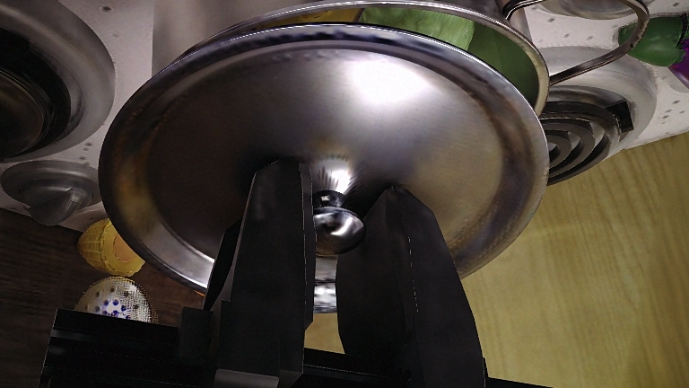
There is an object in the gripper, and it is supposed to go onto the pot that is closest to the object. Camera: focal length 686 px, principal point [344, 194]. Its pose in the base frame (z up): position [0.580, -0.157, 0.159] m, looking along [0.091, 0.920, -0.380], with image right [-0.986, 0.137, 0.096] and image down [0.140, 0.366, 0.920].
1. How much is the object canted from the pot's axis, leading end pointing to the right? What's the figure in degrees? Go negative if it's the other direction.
2
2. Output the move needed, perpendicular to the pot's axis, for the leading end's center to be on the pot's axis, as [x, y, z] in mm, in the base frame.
[-6.2, 1.2, 0.0]
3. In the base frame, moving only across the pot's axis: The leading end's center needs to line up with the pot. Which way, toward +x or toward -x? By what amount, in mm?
6 mm -x
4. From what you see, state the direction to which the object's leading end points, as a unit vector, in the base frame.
[0.00, 0.29, -0.96]
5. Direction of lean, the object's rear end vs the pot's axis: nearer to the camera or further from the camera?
Nearer
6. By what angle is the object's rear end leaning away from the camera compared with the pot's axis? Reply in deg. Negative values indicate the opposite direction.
-17
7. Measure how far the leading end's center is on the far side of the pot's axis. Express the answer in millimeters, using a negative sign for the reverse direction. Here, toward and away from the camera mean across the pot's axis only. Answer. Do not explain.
-1
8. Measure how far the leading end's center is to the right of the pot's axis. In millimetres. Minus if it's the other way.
-6
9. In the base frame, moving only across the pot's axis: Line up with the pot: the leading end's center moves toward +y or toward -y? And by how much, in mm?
1 mm +y
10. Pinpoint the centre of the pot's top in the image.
[348, 129]
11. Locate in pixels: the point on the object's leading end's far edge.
[337, 283]
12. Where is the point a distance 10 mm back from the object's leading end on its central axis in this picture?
[327, 220]
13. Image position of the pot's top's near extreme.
[340, 2]
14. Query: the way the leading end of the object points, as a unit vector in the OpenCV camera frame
[-0.05, -0.77, 0.63]
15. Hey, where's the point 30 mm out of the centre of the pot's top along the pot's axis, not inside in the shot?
[361, 250]
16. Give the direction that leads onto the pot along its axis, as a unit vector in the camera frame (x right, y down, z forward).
[-0.10, -0.92, 0.38]
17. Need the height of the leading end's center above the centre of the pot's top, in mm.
14
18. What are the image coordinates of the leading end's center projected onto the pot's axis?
[354, 183]
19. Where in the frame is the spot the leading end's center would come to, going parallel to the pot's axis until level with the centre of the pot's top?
[321, 130]
